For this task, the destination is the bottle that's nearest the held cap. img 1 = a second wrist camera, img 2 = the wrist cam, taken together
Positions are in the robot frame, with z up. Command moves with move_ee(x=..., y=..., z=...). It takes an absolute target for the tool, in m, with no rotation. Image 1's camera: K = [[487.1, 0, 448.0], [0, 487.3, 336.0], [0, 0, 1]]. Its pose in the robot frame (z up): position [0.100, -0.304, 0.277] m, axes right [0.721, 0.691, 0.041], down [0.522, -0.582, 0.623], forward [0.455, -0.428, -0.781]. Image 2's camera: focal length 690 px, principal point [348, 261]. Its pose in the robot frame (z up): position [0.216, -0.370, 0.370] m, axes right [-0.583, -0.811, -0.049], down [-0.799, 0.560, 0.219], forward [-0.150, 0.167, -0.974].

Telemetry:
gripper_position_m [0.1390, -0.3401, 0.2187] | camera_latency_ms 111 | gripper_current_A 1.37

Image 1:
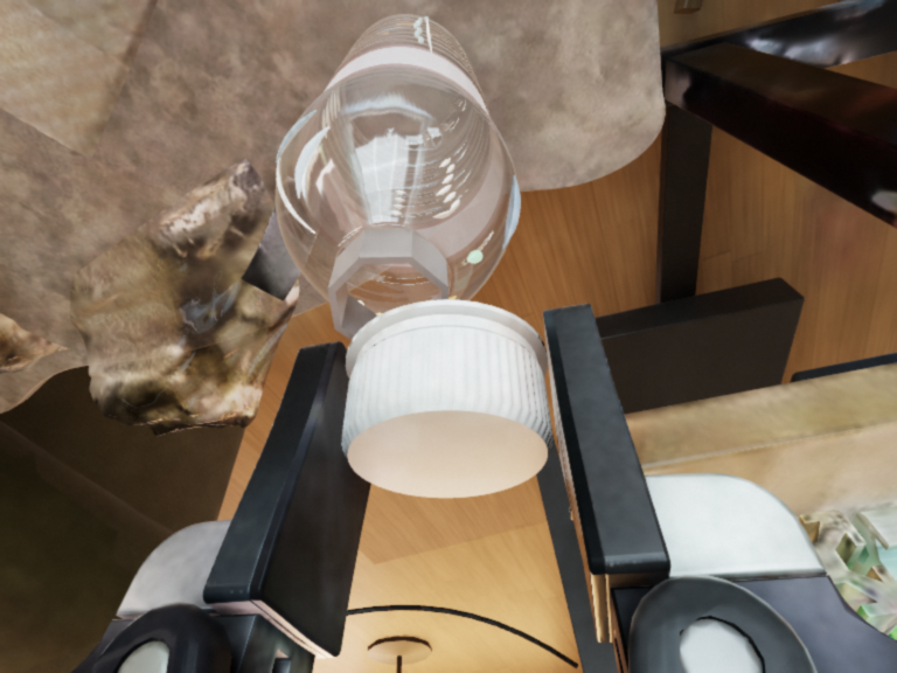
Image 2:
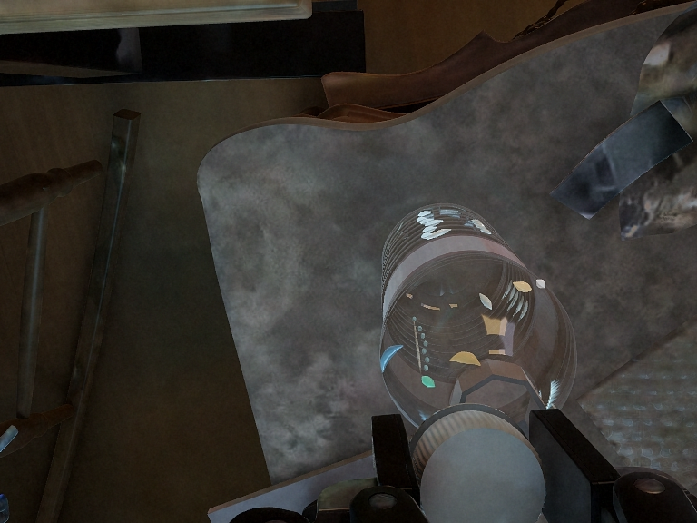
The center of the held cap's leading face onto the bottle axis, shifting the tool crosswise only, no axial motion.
move_ee(x=0.1347, y=-0.3504, z=0.2187)
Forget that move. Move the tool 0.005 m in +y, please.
move_ee(x=0.1390, y=-0.3351, z=0.2187)
